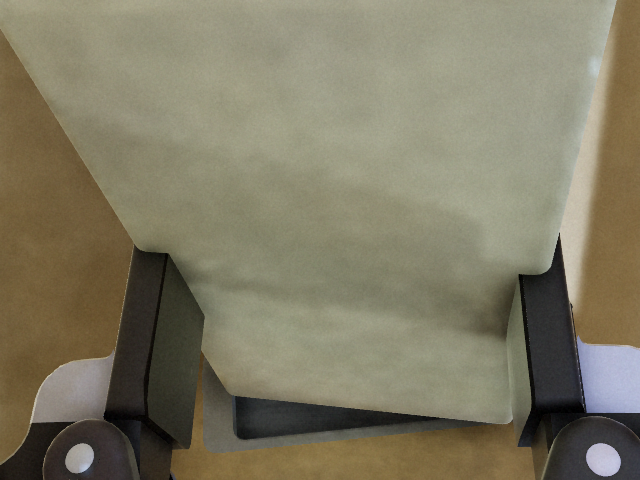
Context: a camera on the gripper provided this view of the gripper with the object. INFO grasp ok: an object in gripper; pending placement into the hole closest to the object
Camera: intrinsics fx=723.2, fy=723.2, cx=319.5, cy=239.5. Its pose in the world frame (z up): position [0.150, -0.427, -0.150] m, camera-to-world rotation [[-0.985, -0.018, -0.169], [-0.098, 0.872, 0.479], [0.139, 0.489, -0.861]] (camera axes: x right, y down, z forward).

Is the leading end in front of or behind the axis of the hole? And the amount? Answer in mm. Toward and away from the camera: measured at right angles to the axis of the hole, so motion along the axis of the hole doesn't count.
behind, 0.3 mm

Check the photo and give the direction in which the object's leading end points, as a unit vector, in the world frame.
[-0.28, 0.86, -0.42]

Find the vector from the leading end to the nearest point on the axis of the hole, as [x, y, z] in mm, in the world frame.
[-0.4, 0.1, 0.3]

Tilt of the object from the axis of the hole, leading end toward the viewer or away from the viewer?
away

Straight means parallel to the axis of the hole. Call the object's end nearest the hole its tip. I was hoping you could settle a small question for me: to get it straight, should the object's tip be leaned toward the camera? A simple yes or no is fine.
Yes

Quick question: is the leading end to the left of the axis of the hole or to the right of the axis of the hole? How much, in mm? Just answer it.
left, 0.4 mm

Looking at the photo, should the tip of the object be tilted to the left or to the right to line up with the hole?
To the left.

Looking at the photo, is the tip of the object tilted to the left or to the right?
To the right.

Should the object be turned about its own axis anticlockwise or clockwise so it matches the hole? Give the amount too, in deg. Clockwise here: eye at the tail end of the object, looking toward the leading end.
anticlockwise, 15°

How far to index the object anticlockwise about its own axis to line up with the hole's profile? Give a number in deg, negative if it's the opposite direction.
15

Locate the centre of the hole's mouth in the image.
(370, 378)

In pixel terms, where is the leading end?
(370, 366)

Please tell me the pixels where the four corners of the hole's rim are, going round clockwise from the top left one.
(229, 346), (493, 321), (518, 411), (233, 441)

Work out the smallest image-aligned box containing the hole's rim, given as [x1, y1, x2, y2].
[229, 321, 518, 441]

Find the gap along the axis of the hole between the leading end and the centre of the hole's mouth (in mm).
5.9 mm

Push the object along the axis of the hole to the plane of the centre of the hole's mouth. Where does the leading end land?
(368, 376)
